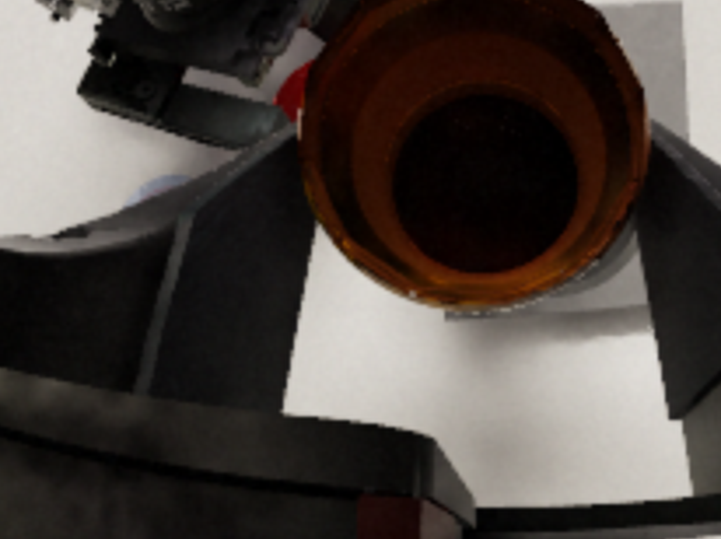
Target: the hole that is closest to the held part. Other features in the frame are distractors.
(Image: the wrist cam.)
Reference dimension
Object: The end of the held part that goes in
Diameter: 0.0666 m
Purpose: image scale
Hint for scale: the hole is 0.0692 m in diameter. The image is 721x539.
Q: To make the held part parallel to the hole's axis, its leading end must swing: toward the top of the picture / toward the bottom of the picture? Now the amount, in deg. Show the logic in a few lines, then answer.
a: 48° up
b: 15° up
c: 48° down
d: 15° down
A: Leading end at (485, 186)
50 mm back along its center line: (482, 174)
If it were straight, that would be at (482, 219)
The difference has a component of 44.0 px toward the top of the picture
At about 3.34 px/mm, that's 44.0 / 3.34 = 13.2 mm
Its tail end leans asin(13.2 / 50) = 15° that way, so its leading end points toward the bottom of the picture
Answer: b
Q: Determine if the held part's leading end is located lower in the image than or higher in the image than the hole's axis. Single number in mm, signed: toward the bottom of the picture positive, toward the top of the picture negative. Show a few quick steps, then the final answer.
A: Leading end at (485, 186), hole at (555, 202)
Gap along the axis ≈ 18.9 mm
Pushed straight in, it lands at (486, 177)
Its miss has a component of 25.0 px toward the top of the picture
Scale that way ≈ 2.5 px/mm
Offset = 25.0 / 2.5 = 10.0 mm
Answer: -10.0
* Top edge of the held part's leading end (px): (485, 102)
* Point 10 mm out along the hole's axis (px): (557, 207)
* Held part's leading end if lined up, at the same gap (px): (559, 213)
